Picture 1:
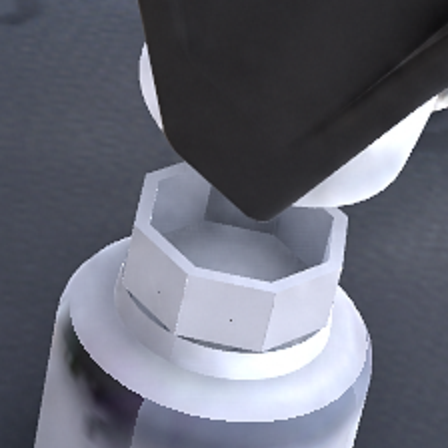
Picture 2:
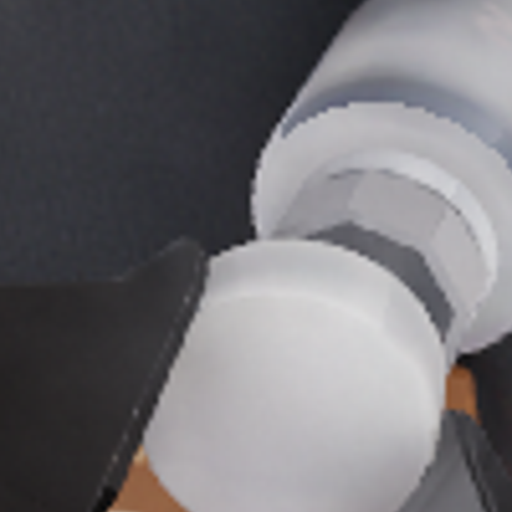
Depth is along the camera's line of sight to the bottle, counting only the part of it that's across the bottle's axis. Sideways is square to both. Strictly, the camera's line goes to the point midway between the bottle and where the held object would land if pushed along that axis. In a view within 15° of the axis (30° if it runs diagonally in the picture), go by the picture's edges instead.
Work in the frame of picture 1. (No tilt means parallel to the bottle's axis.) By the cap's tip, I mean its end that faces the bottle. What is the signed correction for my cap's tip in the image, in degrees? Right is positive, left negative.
8.6°
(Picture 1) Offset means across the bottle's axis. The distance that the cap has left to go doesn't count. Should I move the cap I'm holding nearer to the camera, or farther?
I should move it nearer.
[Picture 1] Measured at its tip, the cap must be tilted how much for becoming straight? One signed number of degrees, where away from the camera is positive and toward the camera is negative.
-7.9°
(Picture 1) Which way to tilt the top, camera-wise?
Away from the camera.
